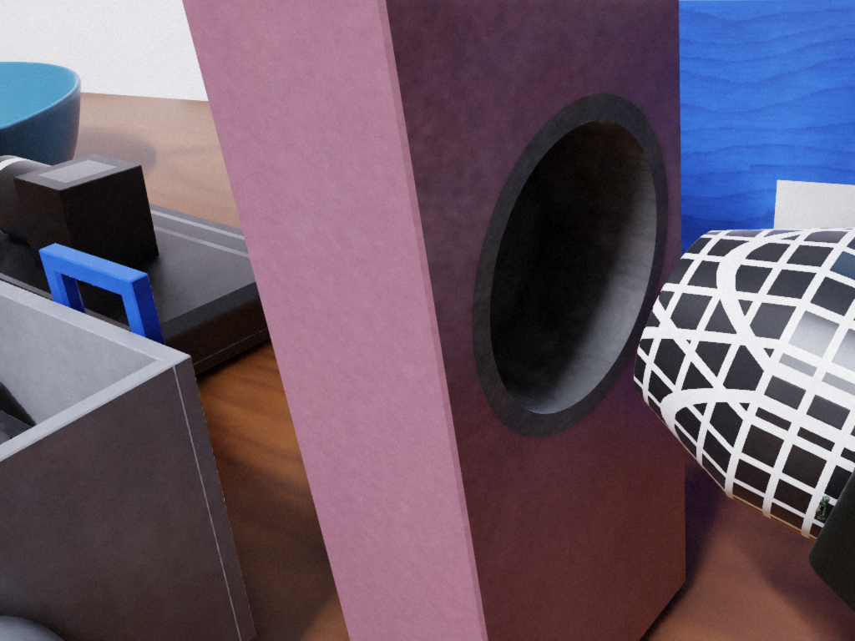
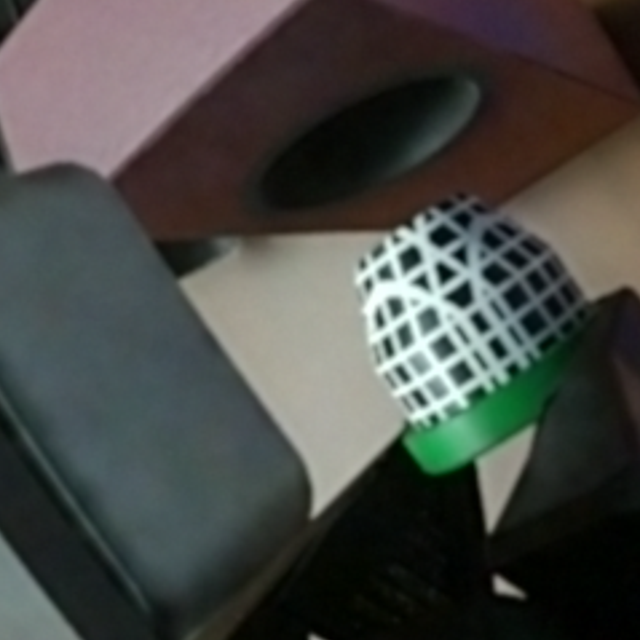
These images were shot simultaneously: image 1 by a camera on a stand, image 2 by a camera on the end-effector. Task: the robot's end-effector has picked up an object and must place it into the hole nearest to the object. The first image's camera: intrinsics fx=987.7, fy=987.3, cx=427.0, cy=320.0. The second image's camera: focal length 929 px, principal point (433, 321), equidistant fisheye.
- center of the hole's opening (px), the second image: (370, 147)
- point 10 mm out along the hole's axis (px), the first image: (640, 285)
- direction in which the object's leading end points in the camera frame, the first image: [-0.79, -0.40, 0.46]
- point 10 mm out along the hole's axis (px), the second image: (394, 193)
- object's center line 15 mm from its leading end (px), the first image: (780, 359)
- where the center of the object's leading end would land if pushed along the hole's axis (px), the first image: (576, 287)
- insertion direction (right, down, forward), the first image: [-0.75, -0.24, 0.61]
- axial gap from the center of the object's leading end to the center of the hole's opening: 17 mm

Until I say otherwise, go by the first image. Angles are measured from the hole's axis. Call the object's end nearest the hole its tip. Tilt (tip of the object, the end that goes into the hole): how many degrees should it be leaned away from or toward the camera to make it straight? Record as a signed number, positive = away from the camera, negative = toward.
9°

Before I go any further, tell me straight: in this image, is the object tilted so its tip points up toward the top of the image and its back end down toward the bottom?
Yes
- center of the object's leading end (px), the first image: (677, 313)
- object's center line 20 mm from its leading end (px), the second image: (473, 320)
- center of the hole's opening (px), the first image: (581, 271)
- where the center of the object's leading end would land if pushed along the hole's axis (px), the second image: (369, 152)
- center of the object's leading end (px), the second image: (409, 229)
